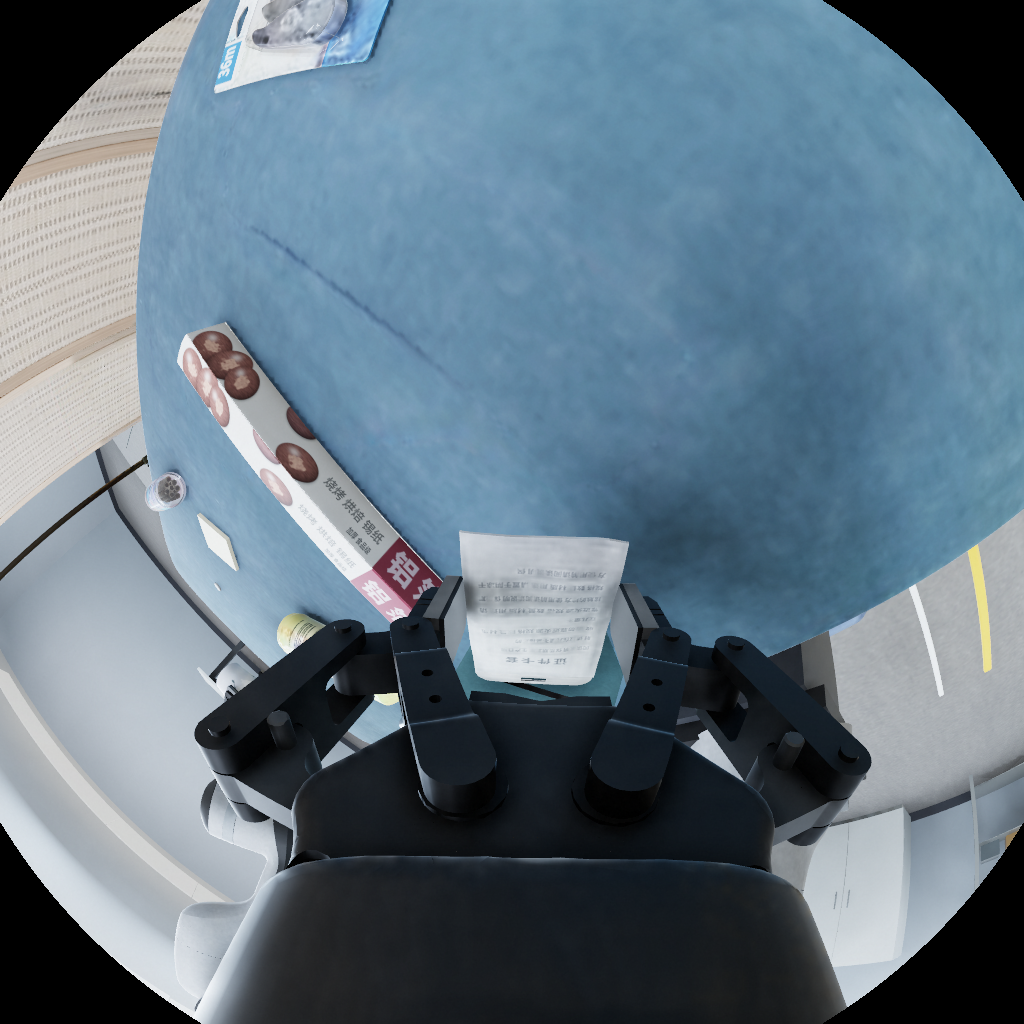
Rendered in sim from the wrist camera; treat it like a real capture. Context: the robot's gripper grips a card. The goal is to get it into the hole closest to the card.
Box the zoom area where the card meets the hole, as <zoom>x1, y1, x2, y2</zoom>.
<zoom>430, 500, 680, 750</zoom>
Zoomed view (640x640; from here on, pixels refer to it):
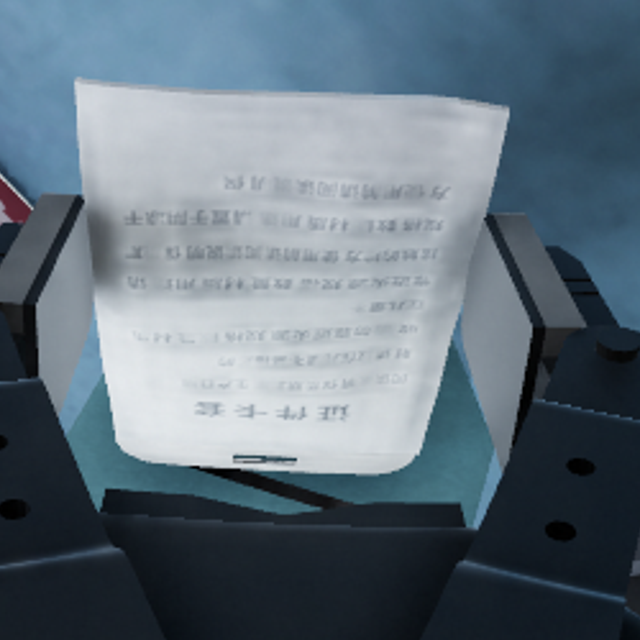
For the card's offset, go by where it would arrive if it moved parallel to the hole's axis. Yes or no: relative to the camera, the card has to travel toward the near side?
No
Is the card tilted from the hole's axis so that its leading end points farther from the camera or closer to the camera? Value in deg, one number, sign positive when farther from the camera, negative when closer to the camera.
1
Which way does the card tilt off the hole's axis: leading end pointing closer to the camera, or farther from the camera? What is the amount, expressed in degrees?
farther, 1°
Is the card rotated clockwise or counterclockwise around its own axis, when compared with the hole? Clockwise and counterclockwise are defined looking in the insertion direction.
counterclockwise
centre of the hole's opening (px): (264, 484)
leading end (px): (265, 468)
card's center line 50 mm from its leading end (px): (276, 317)
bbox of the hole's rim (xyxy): [130, 438, 405, 526]
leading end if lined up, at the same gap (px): (266, 460)
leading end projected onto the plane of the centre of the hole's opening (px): (264, 492)
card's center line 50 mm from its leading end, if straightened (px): (273, 313)
